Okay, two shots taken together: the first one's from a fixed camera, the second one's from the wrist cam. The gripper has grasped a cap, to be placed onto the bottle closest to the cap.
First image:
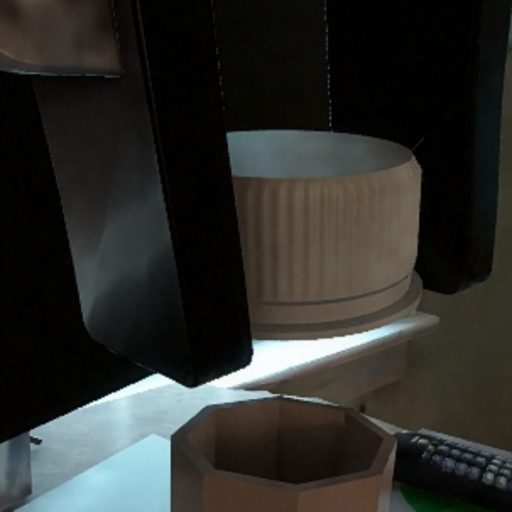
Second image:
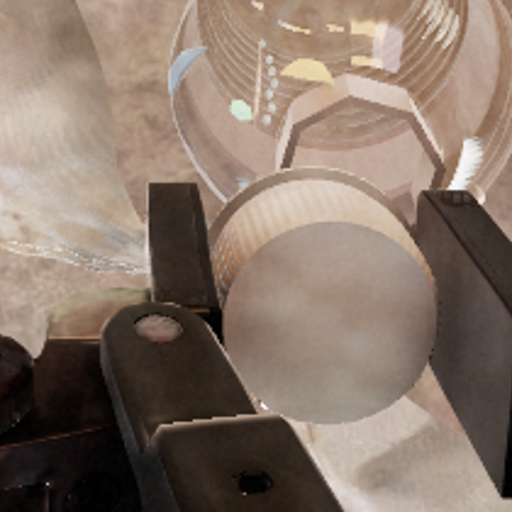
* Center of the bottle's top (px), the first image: (287, 437)
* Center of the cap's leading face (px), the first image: (290, 289)
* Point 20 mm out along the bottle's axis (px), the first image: (299, 253)
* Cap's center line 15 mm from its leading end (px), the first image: (287, 156)
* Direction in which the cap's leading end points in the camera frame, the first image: [-0.02, 0.87, 0.49]
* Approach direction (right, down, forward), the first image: [-0.09, 0.93, 0.36]
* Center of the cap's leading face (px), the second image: (308, 272)
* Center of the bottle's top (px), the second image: (359, 175)
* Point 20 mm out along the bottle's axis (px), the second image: (370, 232)
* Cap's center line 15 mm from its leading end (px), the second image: (329, 321)
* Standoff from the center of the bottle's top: 13.6 mm
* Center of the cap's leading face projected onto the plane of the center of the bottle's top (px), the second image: (306, 232)
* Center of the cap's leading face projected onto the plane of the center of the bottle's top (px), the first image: (283, 397)
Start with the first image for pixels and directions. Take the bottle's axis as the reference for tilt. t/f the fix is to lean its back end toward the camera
false
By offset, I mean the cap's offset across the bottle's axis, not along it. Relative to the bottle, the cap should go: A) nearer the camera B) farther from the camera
A
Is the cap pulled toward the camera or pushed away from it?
pushed
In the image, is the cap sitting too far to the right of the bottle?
No
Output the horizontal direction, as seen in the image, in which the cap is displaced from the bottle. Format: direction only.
left
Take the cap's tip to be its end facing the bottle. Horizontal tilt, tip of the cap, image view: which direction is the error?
Right
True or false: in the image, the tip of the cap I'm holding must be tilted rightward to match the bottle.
False
